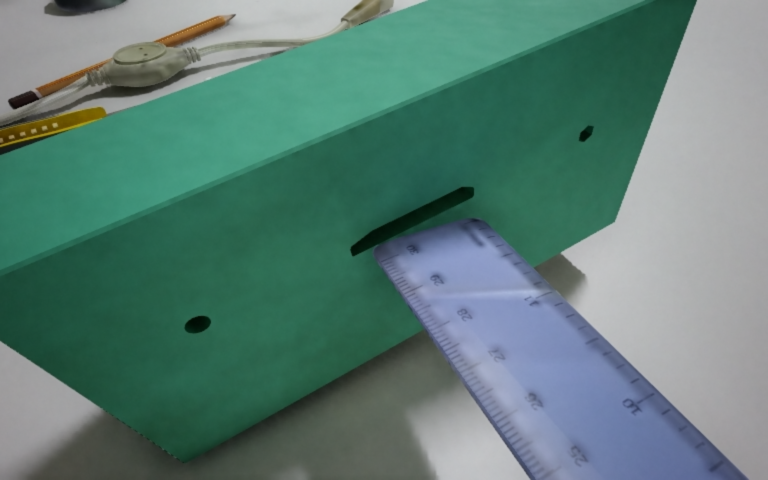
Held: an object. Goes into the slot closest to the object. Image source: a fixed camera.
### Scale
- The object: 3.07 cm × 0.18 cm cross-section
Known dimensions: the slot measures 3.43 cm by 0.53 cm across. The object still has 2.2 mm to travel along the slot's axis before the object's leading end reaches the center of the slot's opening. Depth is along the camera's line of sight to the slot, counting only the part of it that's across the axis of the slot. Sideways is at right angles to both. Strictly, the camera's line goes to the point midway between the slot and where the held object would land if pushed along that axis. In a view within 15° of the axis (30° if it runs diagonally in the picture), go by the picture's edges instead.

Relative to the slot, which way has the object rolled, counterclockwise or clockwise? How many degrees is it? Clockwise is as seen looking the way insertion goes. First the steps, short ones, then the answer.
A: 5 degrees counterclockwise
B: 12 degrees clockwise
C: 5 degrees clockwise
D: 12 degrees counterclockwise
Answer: Across its leading end, its midline runs from (369, 247) to (474, 214)
Matched to the slot, that would run from (370, 257) to (476, 205)
So it's rolled about 12° clockwise
Final answer: B

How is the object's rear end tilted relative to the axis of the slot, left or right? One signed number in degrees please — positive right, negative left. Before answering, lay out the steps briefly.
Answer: Leading end at (425, 230)
50 mm back along its center line: (577, 406)
If it were straight, that would be at (579, 406)
The difference has a component of 1.6 px left
At about 5.84 px/mm, that's 1.6 / 5.84 = 0.3 mm
Its rear end leans asin(0.3 / 50) = 0° that way
Final answer: 0

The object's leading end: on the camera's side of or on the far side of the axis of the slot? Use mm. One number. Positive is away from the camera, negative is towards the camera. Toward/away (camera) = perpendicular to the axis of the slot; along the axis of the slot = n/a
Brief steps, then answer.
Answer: Leading end at (425, 230), slot at (414, 218)
Gap along the axis ≈ 2.2 mm
Pushed straight in, it lands at (420, 225)
Its miss has a component of 8.9 px away from the camera
Scale that way ≈ 2.54 px/mm
Offset = 8.9 / 2.54 = 3.5 mm
Final answer: 3.5

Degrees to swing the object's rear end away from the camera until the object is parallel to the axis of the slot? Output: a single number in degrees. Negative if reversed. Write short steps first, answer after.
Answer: If it were straight, the object would be seen about 54° from end-on
It's seen about 53° from end-on
Its rear end leans 54 - 53 = 1° towards the camera, so its leading end points away from the camera
Final answer: 1
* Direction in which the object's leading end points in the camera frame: [-0.47, -0.62, 0.64]
